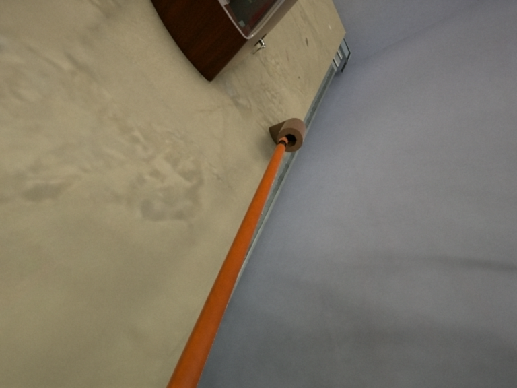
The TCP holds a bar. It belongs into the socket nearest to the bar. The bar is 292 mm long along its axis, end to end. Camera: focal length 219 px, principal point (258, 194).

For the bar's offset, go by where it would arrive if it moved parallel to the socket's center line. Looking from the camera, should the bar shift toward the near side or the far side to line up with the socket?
Far side
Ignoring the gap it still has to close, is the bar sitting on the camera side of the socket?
Yes
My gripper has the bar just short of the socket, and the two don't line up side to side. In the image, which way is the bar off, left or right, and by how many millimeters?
Left, 5.8 mm
